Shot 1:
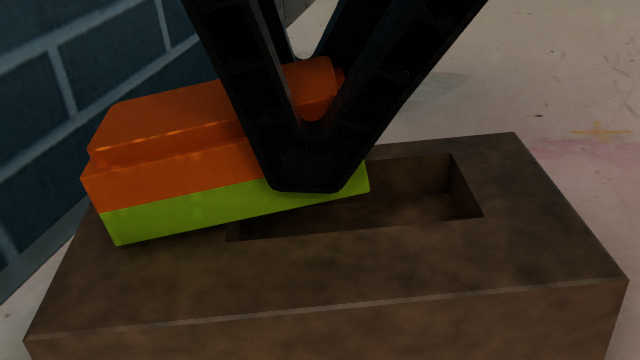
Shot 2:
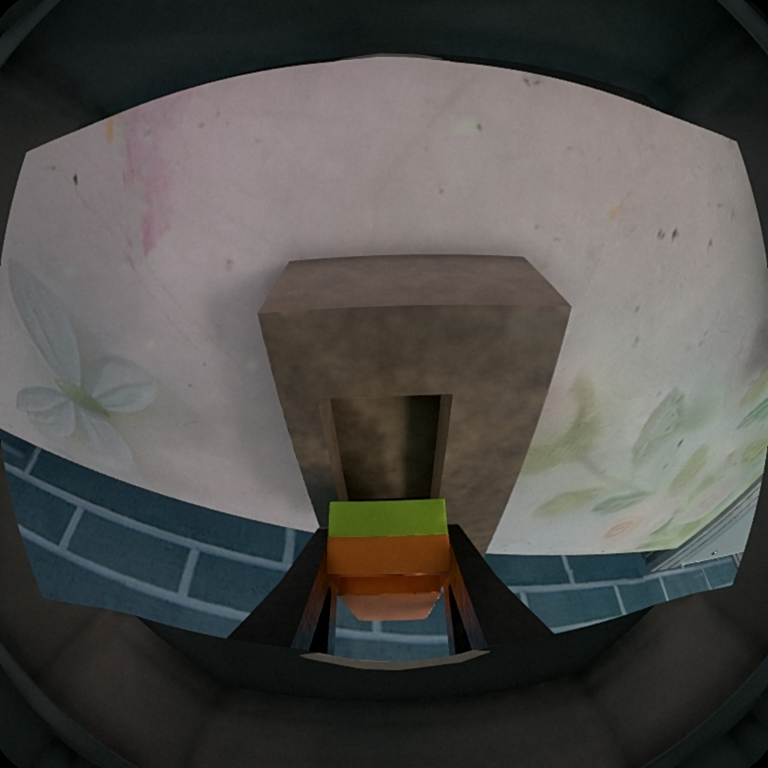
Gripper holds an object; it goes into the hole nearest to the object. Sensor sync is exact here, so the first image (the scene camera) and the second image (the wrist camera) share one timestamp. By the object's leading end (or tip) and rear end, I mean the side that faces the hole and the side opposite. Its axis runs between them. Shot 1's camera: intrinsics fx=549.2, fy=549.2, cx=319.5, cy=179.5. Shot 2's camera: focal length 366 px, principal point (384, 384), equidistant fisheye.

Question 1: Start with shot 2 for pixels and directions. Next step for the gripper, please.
Tilt the object's rear end 7.9 degrees toward the viewer, pivoting on its leading end. Shift the object 27.1 mm toward the viewer. Then guide it straight in.

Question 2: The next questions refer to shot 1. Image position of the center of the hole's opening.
(348, 193)

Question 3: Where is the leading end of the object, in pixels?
(244, 184)

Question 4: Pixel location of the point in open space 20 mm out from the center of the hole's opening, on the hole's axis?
(345, 127)

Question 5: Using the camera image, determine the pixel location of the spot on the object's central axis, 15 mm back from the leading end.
(227, 135)

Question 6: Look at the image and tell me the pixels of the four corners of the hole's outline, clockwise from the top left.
(233, 173), (450, 152), (485, 217), (224, 242)

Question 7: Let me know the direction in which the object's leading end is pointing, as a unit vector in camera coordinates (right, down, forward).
[0.21, 0.82, 0.54]

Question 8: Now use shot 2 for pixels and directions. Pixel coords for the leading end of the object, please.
(389, 539)

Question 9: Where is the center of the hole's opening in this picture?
(388, 479)

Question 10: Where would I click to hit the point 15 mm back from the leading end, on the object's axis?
(390, 581)

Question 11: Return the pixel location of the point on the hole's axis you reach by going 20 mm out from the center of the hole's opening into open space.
(389, 541)

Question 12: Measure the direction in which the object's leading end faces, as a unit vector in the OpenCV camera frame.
[-0.01, -0.73, 0.69]

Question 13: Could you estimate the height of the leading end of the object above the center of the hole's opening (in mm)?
5.7

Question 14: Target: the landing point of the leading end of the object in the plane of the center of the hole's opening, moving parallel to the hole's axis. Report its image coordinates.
(389, 524)

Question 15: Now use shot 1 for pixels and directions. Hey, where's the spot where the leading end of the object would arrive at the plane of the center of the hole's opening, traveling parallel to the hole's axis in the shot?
(247, 202)
